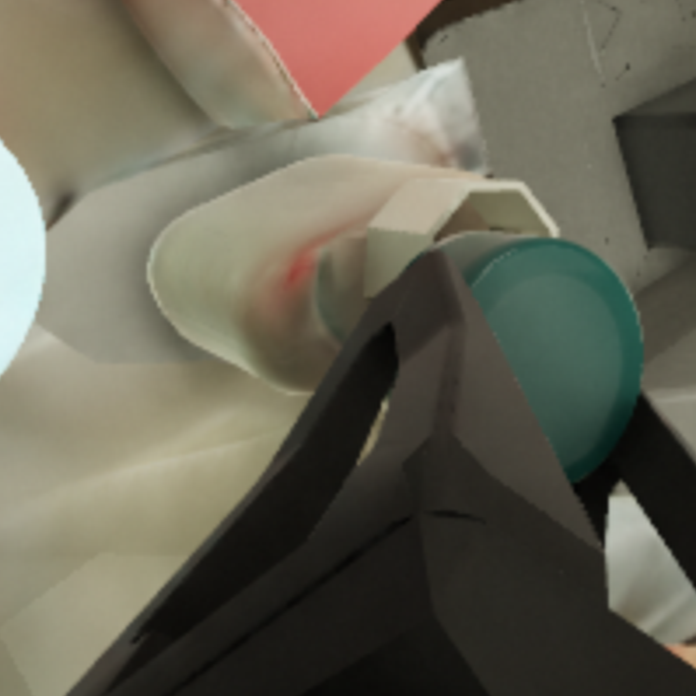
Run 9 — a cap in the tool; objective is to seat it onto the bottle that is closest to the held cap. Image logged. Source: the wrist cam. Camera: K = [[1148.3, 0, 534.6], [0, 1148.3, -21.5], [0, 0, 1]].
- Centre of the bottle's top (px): (494, 266)
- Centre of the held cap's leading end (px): (476, 345)
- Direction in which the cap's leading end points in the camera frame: [-0.52, 0.14, 0.84]
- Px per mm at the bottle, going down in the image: 6.2
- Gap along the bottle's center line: 5 mm
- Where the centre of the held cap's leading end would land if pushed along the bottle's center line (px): (458, 340)
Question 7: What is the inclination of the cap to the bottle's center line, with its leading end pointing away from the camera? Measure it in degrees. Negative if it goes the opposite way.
8
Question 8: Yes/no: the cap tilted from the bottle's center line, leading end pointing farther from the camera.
Yes
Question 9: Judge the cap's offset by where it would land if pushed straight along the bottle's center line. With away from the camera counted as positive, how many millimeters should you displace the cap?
5 mm
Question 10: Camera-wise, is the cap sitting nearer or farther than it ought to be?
nearer
